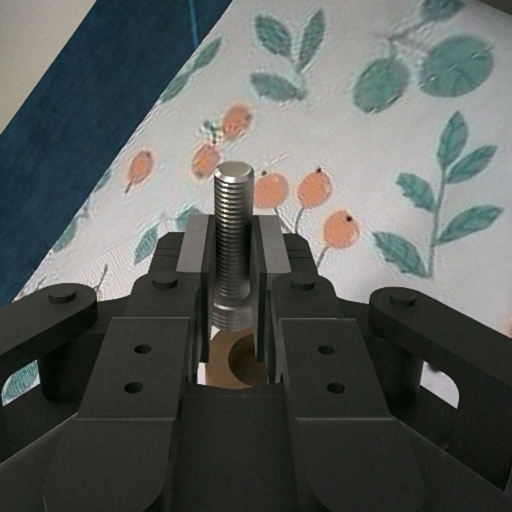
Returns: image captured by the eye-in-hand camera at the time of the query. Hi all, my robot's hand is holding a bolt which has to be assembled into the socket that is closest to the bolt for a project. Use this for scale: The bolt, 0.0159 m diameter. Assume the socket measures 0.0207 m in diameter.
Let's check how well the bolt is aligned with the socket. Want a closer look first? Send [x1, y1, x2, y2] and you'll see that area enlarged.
[50, 130, 360, 440]
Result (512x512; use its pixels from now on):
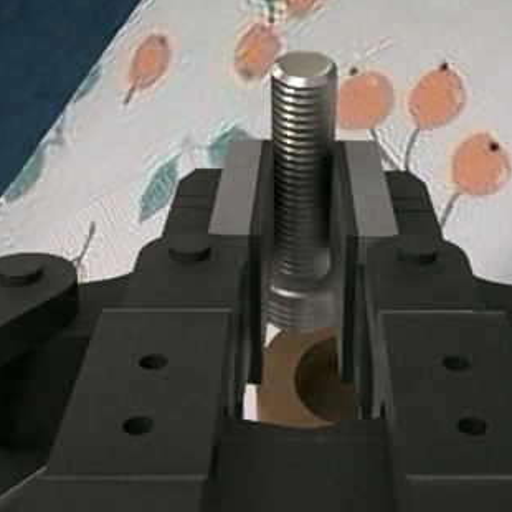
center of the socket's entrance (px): (347, 379)
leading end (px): (300, 303)
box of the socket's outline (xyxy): [294, 335, 400, 425]
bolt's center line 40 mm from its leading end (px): (303, 117)
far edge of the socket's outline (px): (349, 335)
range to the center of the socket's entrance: 19.8 cm
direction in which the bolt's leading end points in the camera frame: [-0.04, 0.76, 0.65]
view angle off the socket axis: 33.7°
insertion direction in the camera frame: [-0.05, 0.68, 0.73]
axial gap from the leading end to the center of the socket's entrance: 23.9 mm
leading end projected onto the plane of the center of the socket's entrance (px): (298, 379)
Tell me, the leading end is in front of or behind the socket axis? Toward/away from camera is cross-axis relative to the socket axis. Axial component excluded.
in front
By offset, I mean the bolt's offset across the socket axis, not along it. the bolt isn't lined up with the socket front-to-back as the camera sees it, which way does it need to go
back, away from the camera
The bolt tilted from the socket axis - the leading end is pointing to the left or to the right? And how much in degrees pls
right, 0.9°
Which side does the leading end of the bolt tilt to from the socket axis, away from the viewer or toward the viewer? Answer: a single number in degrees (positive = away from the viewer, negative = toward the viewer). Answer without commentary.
-6.4
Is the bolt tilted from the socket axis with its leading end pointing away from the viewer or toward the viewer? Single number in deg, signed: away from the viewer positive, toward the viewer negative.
-6.4
